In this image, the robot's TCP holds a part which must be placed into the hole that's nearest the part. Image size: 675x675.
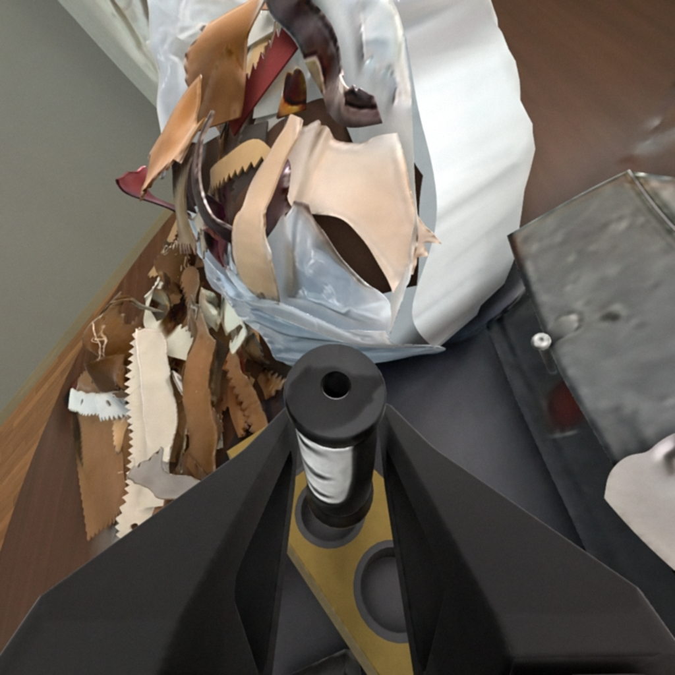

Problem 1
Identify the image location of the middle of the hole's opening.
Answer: (330, 508)
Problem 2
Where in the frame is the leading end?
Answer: (339, 492)
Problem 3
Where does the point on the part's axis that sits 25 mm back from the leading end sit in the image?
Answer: (339, 470)
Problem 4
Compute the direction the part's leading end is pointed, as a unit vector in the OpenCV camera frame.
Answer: [0.02, 0.67, 0.74]
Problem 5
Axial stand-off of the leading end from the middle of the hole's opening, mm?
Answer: 40.1 mm
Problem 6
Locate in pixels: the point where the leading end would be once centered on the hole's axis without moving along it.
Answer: (327, 469)
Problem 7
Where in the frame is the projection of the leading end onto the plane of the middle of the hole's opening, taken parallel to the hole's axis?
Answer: (340, 529)
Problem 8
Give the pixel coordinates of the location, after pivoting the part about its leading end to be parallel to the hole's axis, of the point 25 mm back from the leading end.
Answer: (339, 461)
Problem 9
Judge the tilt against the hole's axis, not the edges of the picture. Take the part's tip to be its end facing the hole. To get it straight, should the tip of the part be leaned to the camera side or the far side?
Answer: Lean it 8° to the camera side.
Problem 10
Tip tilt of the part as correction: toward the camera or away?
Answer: As correction, the tip should be tilted 8° toward the camera.
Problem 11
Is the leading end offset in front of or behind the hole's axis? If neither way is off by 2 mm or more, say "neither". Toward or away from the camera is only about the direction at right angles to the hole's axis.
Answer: in front
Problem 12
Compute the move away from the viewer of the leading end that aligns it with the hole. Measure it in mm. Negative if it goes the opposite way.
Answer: 11.0
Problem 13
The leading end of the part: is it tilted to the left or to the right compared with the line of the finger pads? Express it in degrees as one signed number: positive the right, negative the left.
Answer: 0
